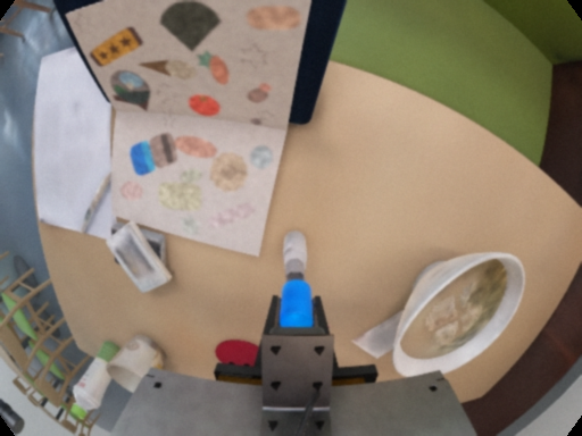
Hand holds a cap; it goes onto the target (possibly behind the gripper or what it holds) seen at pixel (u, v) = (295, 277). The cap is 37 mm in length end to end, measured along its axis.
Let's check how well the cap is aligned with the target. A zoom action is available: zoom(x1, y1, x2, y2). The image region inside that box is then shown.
zoom(240, 230, 360, 350)
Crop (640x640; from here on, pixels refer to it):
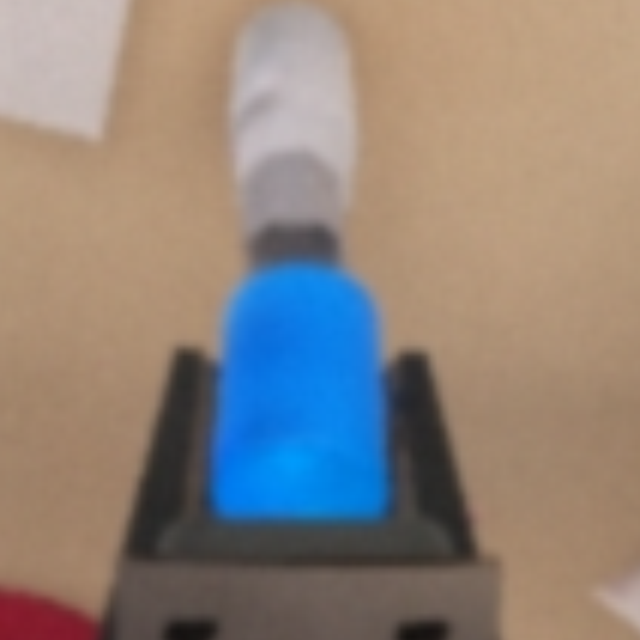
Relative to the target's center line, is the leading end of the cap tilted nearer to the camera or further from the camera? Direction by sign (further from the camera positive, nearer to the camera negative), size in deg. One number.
-3
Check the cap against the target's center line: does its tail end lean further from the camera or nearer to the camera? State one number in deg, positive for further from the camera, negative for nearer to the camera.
3
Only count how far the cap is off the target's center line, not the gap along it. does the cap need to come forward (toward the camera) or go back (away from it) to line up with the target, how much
back, 3 mm
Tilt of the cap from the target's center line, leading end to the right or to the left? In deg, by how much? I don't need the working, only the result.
right, 1°
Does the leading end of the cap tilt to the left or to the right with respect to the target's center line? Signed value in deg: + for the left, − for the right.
-1
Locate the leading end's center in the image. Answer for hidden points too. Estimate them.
[301, 324]
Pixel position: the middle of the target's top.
[295, 252]
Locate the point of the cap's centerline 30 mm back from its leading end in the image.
[300, 463]
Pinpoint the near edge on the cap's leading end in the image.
[300, 262]
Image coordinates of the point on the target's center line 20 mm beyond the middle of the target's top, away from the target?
[296, 323]
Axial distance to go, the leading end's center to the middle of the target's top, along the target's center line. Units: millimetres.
24 mm
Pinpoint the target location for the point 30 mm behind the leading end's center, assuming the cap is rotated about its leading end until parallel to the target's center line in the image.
[304, 456]
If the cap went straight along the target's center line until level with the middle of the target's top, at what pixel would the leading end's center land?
[299, 237]
